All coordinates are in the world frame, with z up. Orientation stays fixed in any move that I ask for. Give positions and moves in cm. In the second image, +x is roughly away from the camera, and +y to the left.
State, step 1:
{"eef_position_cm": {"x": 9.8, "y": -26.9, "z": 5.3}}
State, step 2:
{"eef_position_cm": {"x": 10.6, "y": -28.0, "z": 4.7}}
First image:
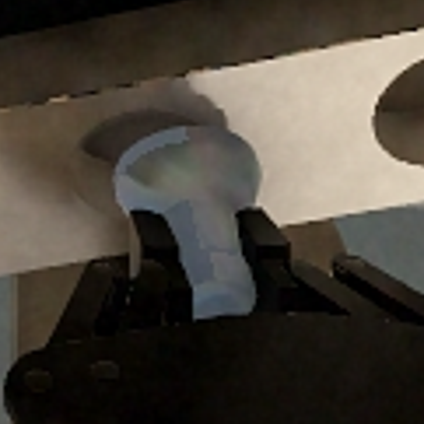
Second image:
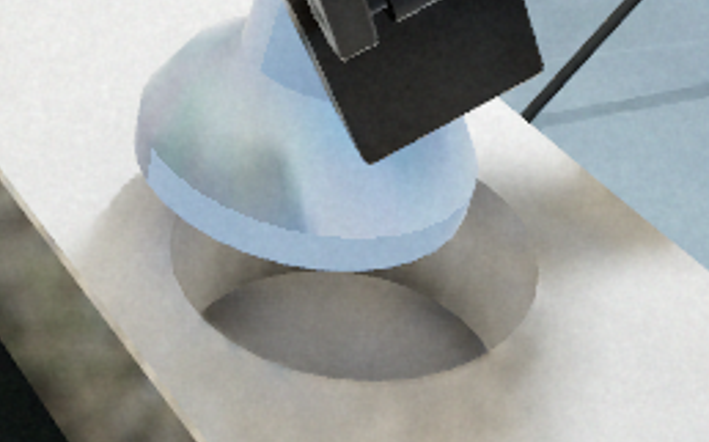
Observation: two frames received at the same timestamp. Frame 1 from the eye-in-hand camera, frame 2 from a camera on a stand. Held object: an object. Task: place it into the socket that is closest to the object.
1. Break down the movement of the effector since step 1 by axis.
{"x": 0.8, "y": -1.1, "z": -0.6}
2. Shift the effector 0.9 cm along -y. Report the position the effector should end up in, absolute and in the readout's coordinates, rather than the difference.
{"x": 10.6, "y": -28.9, "z": 4.7}
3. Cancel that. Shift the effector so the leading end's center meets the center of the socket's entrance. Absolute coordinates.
{"x": 9.8, "y": -28.6, "z": 4.3}
